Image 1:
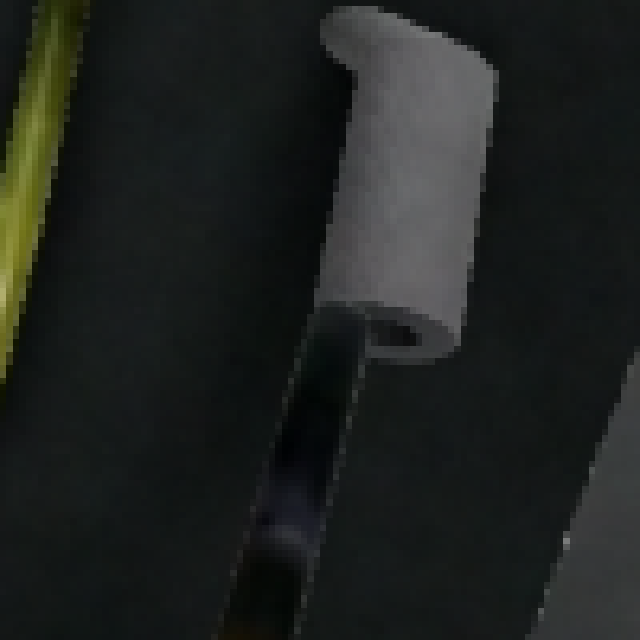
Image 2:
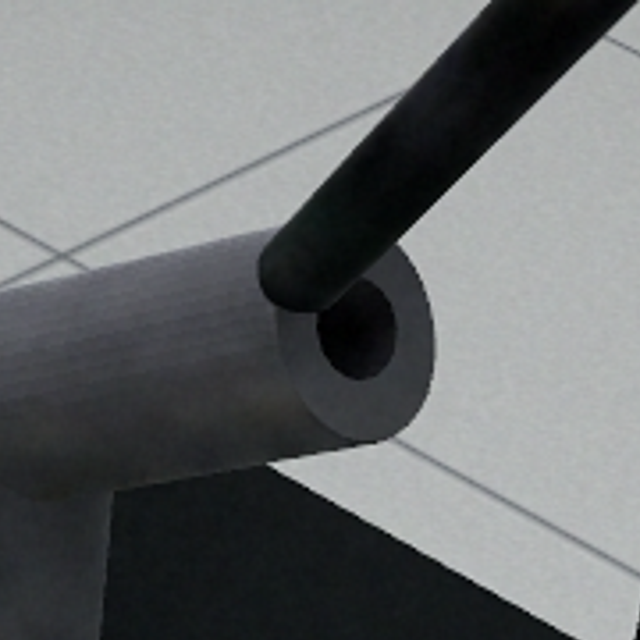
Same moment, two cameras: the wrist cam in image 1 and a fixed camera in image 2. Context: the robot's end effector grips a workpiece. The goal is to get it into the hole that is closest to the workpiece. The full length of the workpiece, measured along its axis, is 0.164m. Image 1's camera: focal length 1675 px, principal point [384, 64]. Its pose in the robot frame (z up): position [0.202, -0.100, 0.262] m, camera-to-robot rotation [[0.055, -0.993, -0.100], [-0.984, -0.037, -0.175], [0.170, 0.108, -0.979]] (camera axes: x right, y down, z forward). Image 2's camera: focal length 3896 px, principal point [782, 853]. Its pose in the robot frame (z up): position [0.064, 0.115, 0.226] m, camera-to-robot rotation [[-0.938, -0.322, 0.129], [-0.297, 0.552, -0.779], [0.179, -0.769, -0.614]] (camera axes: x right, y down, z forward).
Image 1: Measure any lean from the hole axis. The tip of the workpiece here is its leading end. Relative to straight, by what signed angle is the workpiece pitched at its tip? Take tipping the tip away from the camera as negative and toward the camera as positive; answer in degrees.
-23°

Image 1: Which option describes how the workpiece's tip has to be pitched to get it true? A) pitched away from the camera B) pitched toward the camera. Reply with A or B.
B
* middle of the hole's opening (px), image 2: [357, 328]
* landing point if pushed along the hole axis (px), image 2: [274, 286]
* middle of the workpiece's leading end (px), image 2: [292, 282]
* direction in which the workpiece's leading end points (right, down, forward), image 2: [-0.52, 0.32, 0.79]
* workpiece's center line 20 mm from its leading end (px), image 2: [408, 162]

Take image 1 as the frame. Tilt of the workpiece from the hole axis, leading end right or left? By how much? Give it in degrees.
3° right
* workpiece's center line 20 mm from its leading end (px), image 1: [309, 443]
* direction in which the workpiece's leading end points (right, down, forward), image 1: [0.17, -0.56, 0.81]
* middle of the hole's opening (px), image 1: [384, 333]

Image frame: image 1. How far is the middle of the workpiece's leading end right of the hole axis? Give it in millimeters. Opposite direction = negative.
-5.2
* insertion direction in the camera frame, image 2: [-0.78, 0.07, 0.62]
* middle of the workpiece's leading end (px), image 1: [343, 317]
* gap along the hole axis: 1.9 mm
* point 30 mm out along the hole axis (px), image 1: [343, 578]

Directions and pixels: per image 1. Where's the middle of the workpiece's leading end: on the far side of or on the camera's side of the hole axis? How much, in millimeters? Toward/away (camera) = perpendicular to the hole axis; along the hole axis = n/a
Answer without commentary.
7.6 mm to the camera's side

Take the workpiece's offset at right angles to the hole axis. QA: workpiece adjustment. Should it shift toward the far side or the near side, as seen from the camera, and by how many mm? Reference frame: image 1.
Far side, 7.6 mm
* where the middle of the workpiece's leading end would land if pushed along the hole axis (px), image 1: [346, 302]

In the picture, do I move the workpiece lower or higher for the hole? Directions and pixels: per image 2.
Move it lower in the picture.

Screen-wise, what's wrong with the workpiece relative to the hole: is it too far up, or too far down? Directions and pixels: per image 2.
It's too far up on the screen.
